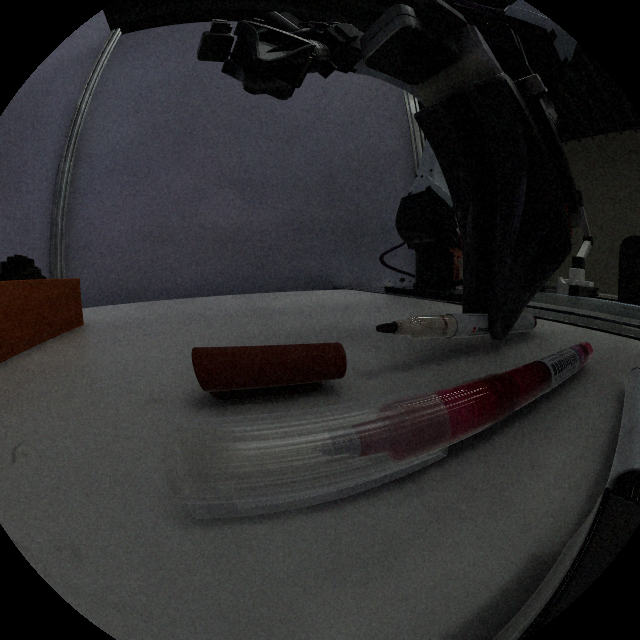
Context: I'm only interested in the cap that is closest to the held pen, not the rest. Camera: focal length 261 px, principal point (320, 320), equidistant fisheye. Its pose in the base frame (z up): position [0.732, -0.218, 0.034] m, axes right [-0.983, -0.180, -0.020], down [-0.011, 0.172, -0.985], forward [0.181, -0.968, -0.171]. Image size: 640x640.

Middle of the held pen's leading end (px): (376, 328)
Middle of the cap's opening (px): (340, 360)
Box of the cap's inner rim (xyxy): [334, 344, 345, 375]
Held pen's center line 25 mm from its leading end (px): (429, 326)
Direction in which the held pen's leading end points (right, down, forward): [-0.91, 0.01, -0.41]
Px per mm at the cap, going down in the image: 3.3
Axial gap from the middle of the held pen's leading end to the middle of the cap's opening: 0.0124 m
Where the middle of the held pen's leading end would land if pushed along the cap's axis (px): (339, 330)

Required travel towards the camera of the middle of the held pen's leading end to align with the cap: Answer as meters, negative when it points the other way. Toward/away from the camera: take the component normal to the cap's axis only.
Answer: -0.0012

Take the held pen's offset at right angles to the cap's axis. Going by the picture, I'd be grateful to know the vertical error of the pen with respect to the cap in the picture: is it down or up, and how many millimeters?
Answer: Up, 8.8 mm

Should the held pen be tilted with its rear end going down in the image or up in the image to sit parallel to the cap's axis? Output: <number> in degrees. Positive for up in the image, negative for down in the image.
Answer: +1

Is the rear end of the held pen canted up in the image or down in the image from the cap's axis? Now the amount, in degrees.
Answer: 1° down

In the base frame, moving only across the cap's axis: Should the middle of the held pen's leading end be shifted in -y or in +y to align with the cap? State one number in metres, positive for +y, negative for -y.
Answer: +0.0012

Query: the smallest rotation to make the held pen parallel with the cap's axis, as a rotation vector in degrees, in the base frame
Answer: [-1, 3, -7]

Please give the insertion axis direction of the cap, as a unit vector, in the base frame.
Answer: [0.89, 0.46, 0.03]

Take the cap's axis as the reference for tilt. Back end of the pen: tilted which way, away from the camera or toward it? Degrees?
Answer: Away from the camera, 8°

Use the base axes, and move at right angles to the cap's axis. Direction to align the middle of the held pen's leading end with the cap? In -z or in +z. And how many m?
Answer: 0.0088 m -z
